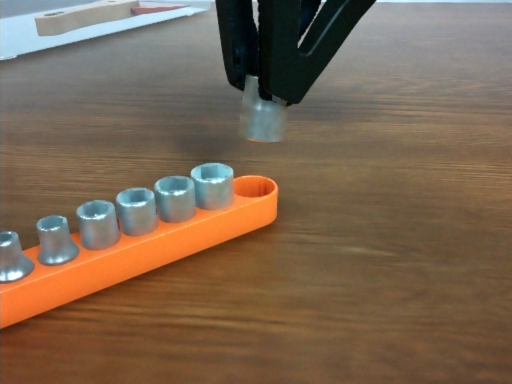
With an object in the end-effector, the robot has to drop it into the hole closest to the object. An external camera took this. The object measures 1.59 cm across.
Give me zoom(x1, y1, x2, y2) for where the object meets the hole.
zoom(170, 50, 340, 220)
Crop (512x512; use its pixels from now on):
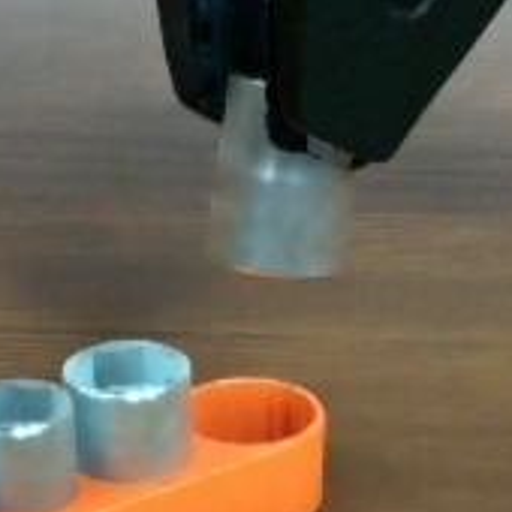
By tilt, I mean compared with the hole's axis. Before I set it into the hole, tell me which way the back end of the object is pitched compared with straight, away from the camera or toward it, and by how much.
Away from the camera by 11°
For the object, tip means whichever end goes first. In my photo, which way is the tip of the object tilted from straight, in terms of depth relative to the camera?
Toward the camera
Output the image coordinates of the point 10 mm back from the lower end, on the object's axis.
(285, 177)
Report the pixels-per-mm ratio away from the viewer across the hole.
3.9
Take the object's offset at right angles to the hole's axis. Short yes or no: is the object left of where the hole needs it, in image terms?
No
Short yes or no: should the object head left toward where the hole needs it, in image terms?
Yes
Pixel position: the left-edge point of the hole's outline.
(180, 411)
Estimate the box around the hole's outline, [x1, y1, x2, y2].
[180, 380, 316, 444]
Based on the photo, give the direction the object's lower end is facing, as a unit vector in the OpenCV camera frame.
[-0.14, 0.95, 0.29]
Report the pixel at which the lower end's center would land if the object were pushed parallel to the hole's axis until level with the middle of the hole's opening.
(273, 404)
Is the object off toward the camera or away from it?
away
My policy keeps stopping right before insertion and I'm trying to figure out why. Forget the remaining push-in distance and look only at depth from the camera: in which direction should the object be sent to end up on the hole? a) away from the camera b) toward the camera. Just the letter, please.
b
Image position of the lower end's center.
(273, 264)
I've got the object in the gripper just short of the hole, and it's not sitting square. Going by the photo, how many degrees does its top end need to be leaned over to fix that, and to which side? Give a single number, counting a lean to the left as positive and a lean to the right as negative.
8°
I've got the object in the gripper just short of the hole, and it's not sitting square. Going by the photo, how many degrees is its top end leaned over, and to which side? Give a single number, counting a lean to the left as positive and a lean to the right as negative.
-8°
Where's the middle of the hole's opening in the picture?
(248, 411)
